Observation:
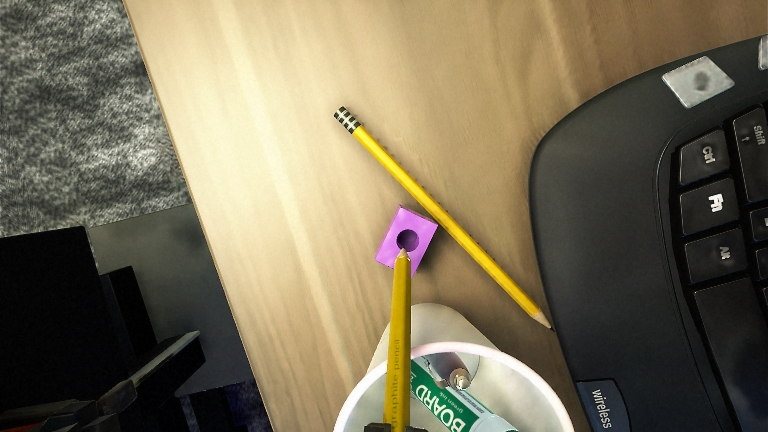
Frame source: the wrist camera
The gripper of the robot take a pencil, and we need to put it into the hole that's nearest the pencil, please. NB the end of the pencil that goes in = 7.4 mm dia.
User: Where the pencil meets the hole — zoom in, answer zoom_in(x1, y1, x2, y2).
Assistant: zoom_in(340, 190, 440, 290)
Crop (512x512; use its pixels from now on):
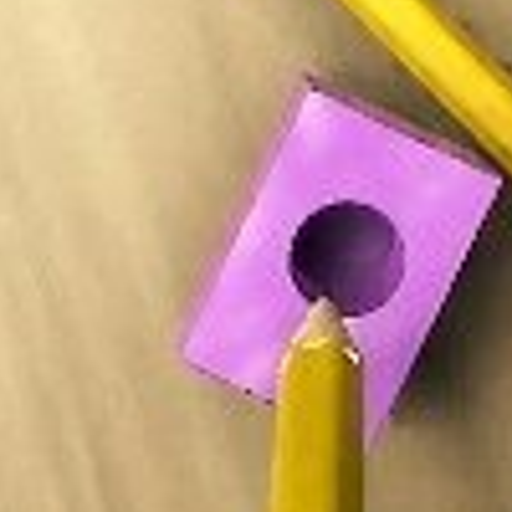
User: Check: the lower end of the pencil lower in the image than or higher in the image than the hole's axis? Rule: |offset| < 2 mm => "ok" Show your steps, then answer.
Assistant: Leading end at (325, 288), hole at (347, 259)
Gap along the axis ≈ 19.7 mm
Pushed straight in, it lands at (319, 260)
Its miss has a component of 1.2 px down in the image
Scale that way ≈ 9.75 px/mm
Offset = 1.2 / 9.75 = 0.1 mm
=> ok
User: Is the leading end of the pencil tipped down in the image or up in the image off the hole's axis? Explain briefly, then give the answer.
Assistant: Leading end at (325, 288)
30 mm back along its center line: (319, 453)
If it were straight, that would be at (337, 342)
The difference has a component of 115.1 px down in the image
At about 12.16 px/mm, that's 115.1 / 12.16 = 9.5 mm
Its back end leans asin(9.5 / 30) = 18° that way, so its leading end points up in the image
=> Up
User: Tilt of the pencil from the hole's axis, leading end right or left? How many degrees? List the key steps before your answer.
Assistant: Leading end at (325, 288)
30 mm back along its center line: (319, 453)
If it were straight, that would be at (337, 342)
The difference has a component of 17.2 px left
At about 12.31 px/mm, that's 17.2 / 12.31 = 1.4 mm
Its back end leans asin(1.4 / 30) = 3° that way, so its leading end points right
=> Right, 3°
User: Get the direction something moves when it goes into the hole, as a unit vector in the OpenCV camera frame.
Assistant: [0.01, -0.08, 1.00]
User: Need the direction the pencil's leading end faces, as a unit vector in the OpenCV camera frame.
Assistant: [0.06, -0.39, 0.92]
